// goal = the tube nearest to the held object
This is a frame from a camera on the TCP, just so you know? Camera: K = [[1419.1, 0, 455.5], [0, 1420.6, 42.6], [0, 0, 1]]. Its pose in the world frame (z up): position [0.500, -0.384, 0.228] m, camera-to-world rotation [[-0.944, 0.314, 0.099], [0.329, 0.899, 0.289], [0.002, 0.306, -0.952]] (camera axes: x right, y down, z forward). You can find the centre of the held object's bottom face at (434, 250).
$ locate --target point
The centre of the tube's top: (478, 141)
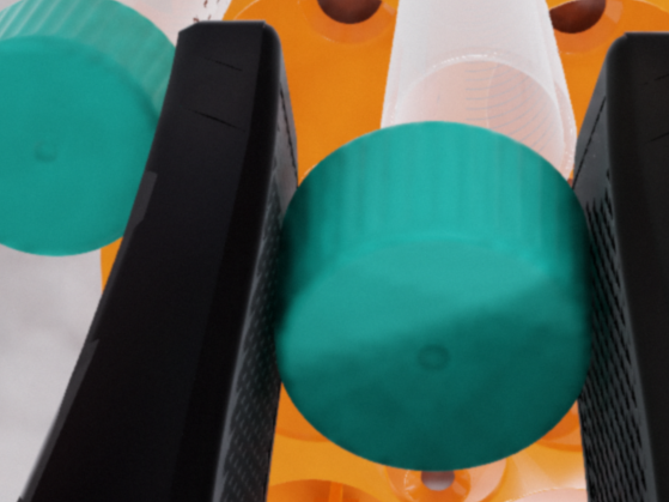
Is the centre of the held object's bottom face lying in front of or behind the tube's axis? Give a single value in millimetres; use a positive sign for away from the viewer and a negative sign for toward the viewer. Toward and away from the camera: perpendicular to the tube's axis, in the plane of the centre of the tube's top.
-0.4
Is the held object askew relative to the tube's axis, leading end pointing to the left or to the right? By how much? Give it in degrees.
left, 0.1 degrees
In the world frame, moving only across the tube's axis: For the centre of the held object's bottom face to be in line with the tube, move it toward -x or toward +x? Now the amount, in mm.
-x, 3.0 mm
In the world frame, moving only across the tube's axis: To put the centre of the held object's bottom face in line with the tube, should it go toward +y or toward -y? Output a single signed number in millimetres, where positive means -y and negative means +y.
-1.5
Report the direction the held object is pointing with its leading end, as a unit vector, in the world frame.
[-0.06, -0.18, -0.98]
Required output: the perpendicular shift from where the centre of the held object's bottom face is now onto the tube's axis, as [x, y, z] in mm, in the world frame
[-3.0, 1.5, 0.0]
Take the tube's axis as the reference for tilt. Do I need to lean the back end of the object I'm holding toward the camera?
Yes.
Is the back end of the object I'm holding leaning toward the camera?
No.
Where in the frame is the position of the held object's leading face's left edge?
(280, 251)
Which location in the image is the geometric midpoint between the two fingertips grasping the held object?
(439, 72)
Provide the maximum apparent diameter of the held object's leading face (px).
309 px
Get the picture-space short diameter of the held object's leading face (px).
249 px
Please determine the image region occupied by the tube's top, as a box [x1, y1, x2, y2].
[378, 49, 575, 232]
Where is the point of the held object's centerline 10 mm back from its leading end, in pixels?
(433, 346)
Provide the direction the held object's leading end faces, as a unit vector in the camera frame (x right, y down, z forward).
[0.00, -0.48, 0.88]
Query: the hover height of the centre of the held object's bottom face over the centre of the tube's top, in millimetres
21.1 mm
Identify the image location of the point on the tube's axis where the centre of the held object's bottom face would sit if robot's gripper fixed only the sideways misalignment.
(483, 255)
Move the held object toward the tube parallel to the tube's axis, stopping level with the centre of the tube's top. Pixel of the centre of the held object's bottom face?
(438, 137)
